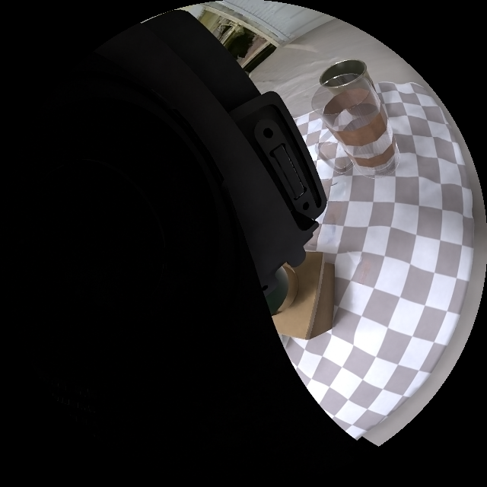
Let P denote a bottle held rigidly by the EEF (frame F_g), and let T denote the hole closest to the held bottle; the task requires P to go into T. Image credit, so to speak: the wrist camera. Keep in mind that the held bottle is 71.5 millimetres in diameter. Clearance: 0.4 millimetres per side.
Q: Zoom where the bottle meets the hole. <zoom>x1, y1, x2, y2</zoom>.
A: <zoom>190, 240, 310, 360</zoom>
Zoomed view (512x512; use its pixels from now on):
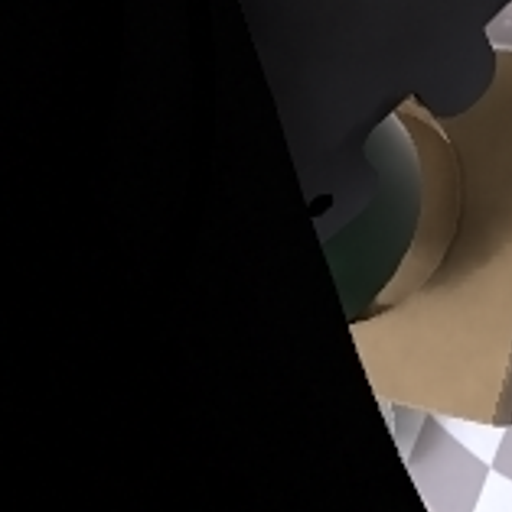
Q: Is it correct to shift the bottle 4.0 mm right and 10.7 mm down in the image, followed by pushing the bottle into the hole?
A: No. That move goes the wrong way. Tilt the bottle's rear end 6° right and 9° down in the image, pivoting on its leading end. Shift the bottle 4.0 mm right and 10.7 mm up in the image. Then slide it straight in.
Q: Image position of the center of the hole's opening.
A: (334, 201)
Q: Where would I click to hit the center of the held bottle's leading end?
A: (286, 212)
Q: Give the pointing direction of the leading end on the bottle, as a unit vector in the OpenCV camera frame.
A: [0.55, 0.60, 0.57]
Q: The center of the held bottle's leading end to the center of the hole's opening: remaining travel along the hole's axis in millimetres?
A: 25.7 mm
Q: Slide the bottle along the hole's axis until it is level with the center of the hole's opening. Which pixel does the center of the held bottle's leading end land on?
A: (323, 239)
